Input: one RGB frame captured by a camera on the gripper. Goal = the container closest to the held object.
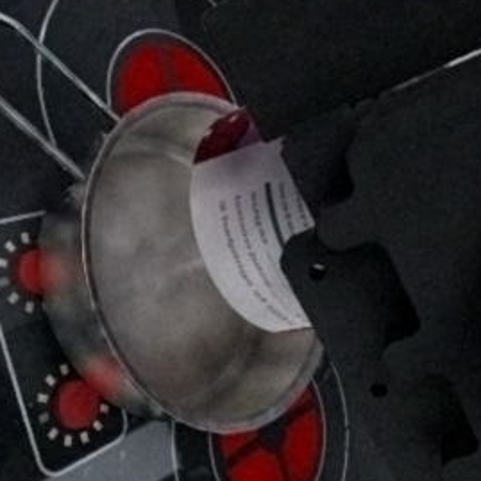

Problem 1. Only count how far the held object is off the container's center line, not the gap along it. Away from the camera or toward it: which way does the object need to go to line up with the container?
toward
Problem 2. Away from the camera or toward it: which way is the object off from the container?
away
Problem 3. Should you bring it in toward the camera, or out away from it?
In toward the camera
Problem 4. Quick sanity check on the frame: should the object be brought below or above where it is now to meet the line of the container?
Below
